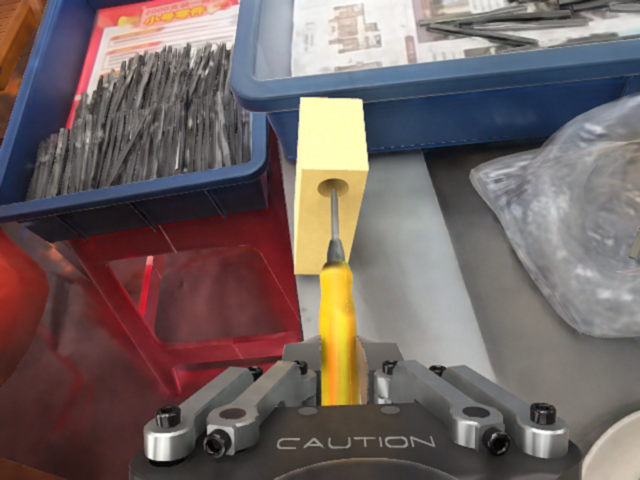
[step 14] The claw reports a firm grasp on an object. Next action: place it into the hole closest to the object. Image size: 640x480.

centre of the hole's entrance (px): (333, 188)
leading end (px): (334, 189)
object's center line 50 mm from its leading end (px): (336, 291)
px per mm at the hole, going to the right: 2.2
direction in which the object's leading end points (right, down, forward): [-0.01, -0.90, 0.44]
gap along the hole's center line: 1.4 mm
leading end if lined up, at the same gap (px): (333, 190)
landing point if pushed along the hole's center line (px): (333, 187)

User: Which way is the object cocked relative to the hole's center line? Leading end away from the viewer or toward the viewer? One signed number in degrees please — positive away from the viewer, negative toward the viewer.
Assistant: -6

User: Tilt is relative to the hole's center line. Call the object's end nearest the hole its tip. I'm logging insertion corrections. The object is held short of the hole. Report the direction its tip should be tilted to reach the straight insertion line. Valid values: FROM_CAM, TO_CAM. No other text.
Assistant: FROM_CAM

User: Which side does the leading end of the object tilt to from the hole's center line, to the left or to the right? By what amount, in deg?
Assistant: right, 1°
